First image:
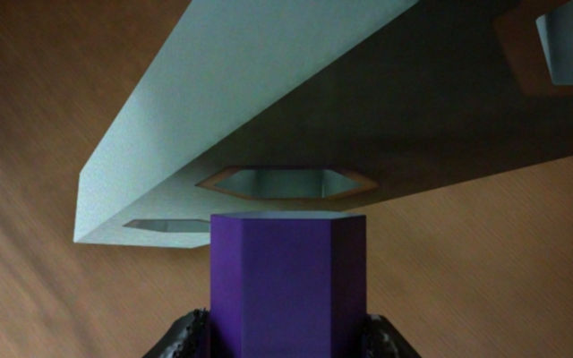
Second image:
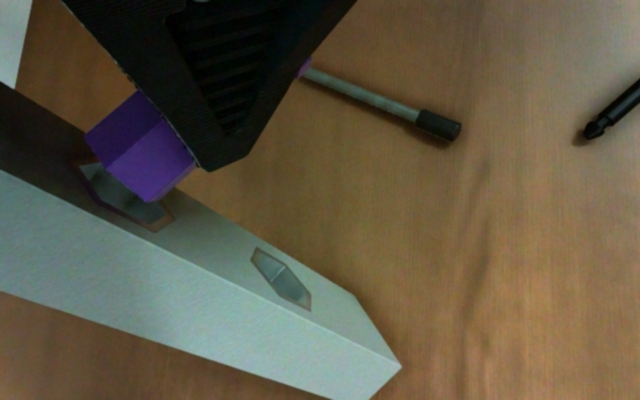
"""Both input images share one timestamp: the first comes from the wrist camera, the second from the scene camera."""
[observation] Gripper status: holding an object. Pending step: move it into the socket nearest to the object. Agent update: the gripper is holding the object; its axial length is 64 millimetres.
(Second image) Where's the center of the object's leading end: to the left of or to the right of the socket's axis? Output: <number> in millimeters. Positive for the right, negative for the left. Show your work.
Leading end at (123, 170), socket at (125, 191)
Gap along the axis ≈ 6.7 mm
Pushed straight in, it lands at (109, 187)
Its miss has a component of 15.9 px to the left
Scale that way ≈ 3.51 px/mm
Offset = 15.9 / 3.51 = 4.5 mm
Answer: -4.5
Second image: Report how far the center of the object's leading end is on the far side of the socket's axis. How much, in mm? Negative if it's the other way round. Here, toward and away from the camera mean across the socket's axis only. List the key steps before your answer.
The second image: leading end at (123, 170), socket at (125, 191)
The first image: leading end at (288, 214), socket at (288, 185)
Let g be the gap along the axis, d the offset away from the second image's camera, and s the offset to the right in the second image
s ≈ -4.5 mm
In the second image it looks 4.5 mm out along the axis: 0.93 g + 0.38 d + 0.01 s = 4.5
In the first image it looks 0.0 mm across the axis (right is positive): 0.71 d - 0.7 s = 0.0
Solving: g = 6.7 mm, d = -4.4 mm
Answer: -4.4
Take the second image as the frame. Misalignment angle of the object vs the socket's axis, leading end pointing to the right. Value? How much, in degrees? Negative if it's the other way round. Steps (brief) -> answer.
Leading end at (123, 170)
10 mm back along its center line: (148, 148)
If it were straight, that would be at (144, 145)
The difference has a component of 5.3 px to the right
At about 3.63 px/mm, that's 5.3 / 3.63 = 1.5 mm
Its rear end leans asin(1.5 / 10) = 9° that way, so its leading end points to the left
Answer: -9
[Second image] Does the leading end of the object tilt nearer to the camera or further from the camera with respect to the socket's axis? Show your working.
Leading end at (123, 170)
10 mm back along its center line: (148, 148)
If it were straight, that would be at (144, 145)
The difference has a component of 1.4 px further from the camera
At about 0.96 px/mm, that's 1.4 / 0.96 = 1.5 mm
Its rear end leans asin(1.5 / 10) = 9° that way, so its leading end points nearer to the camera
Answer: nearer
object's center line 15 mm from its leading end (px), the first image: (288, 296)
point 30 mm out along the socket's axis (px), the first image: (287, 343)
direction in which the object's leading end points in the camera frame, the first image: [0.00, -1.00, 0.01]
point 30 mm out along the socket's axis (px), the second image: (187, 120)
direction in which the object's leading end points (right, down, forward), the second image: [-0.74, 0.67, -0.08]
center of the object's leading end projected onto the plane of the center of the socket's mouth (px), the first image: (288, 178)
